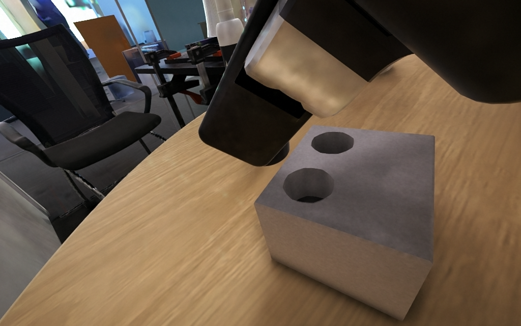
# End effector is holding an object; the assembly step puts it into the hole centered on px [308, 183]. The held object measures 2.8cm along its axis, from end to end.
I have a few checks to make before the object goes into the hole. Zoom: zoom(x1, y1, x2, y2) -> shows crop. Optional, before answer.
zoom(200, 110, 380, 290)
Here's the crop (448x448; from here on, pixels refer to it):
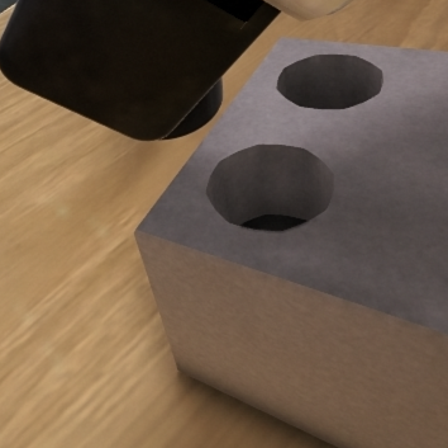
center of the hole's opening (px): (268, 183)
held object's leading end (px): (168, 101)
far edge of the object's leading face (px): (165, 67)
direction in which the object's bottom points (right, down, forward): [0.21, 0.70, 0.68]
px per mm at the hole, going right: 6.7
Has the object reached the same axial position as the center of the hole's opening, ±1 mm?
no
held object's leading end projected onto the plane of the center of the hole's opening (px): (184, 175)
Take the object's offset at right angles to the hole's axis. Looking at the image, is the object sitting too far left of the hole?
Yes
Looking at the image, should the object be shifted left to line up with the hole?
No
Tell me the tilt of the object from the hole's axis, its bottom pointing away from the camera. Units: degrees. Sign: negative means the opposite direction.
7
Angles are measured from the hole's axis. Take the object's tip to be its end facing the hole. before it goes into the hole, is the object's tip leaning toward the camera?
no
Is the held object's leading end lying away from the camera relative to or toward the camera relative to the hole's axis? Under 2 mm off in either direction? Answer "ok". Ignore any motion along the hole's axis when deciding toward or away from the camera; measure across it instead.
away
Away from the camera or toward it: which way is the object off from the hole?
away
